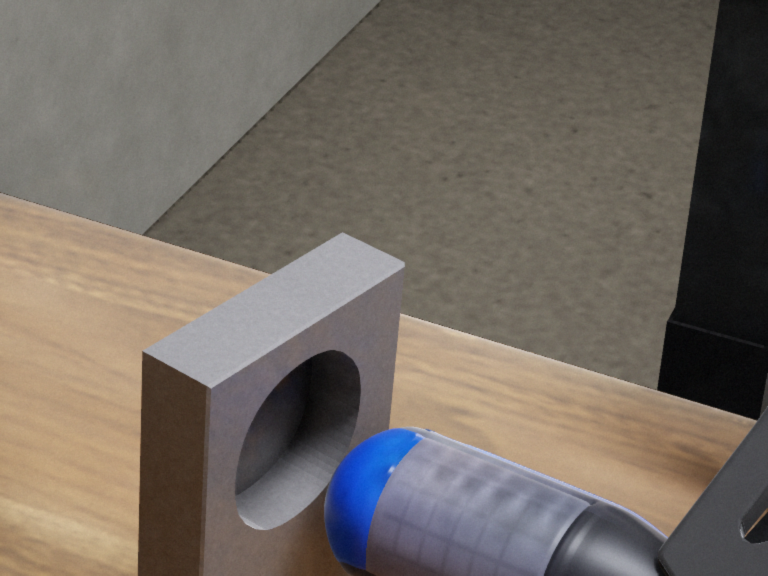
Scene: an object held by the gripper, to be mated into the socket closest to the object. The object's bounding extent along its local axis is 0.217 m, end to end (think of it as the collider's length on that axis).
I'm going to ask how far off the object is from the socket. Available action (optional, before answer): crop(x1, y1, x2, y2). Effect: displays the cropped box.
crop(130, 146, 560, 576)
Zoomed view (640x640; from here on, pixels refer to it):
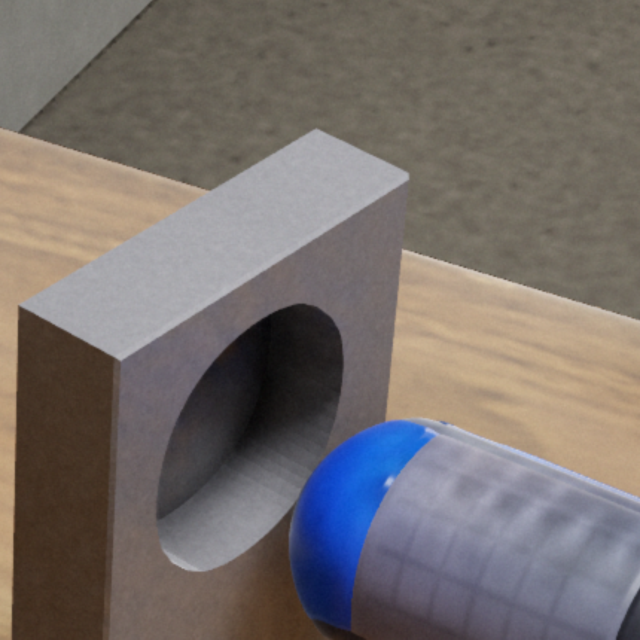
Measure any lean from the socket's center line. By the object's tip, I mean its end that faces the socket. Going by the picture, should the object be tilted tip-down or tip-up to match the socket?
tip-up
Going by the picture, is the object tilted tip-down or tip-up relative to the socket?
tip-down
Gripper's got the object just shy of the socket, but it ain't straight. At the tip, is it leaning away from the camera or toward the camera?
Toward
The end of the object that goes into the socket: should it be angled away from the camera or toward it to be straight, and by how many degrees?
Away from the camera, 2.3°
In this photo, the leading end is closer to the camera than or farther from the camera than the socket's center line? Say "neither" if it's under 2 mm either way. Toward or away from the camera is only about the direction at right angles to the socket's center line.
Farther
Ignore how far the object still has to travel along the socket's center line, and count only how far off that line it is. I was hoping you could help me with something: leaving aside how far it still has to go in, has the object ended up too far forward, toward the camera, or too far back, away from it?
back
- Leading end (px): [314, 503]
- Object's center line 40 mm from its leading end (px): [574, 612]
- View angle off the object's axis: 64.8°
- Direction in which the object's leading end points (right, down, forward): [-0.84, -0.31, 0.44]
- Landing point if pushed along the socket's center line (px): [293, 492]
